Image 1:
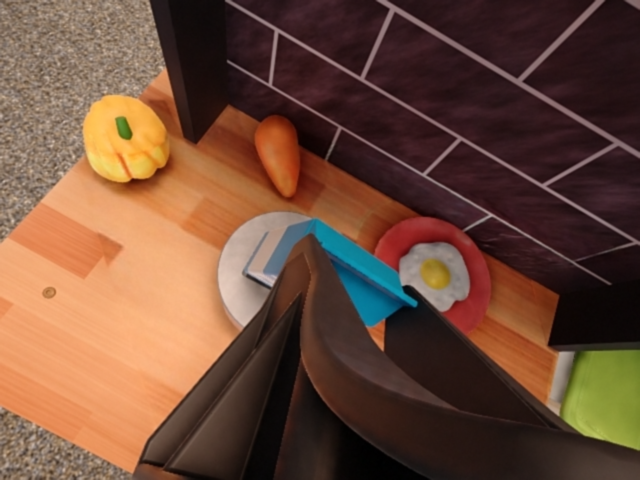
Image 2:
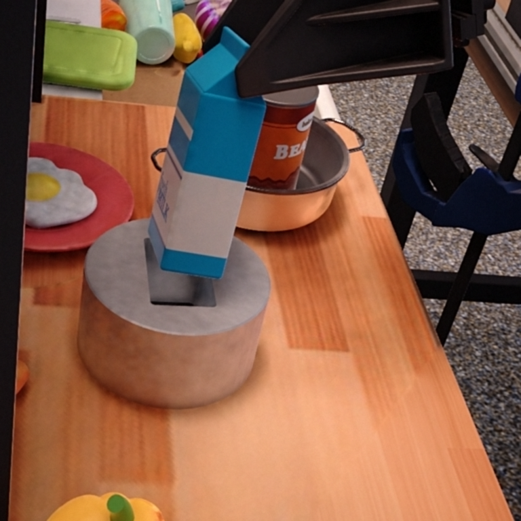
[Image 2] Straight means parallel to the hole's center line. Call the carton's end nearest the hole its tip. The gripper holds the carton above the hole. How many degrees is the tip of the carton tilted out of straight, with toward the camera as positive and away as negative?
+17°
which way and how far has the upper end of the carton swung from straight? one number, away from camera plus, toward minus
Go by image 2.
+17°
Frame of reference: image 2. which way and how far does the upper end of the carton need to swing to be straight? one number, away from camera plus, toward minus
-17°
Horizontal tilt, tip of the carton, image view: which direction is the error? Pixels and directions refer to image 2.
Left
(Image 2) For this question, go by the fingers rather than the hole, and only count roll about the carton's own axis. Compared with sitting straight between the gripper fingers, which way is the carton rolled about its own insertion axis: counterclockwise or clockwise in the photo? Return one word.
clockwise
